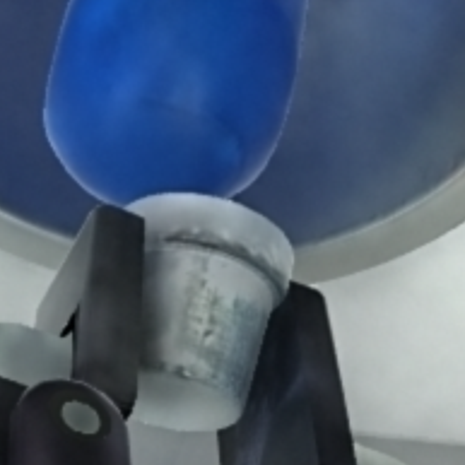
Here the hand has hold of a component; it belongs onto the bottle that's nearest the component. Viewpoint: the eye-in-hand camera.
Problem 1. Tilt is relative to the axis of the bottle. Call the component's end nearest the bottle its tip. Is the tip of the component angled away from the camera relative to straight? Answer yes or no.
no
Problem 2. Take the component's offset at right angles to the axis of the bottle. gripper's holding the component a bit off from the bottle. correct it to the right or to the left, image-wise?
to the left
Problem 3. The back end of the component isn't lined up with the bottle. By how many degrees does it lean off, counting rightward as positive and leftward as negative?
-3.1°
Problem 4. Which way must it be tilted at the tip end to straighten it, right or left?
left
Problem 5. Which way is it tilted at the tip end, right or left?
right
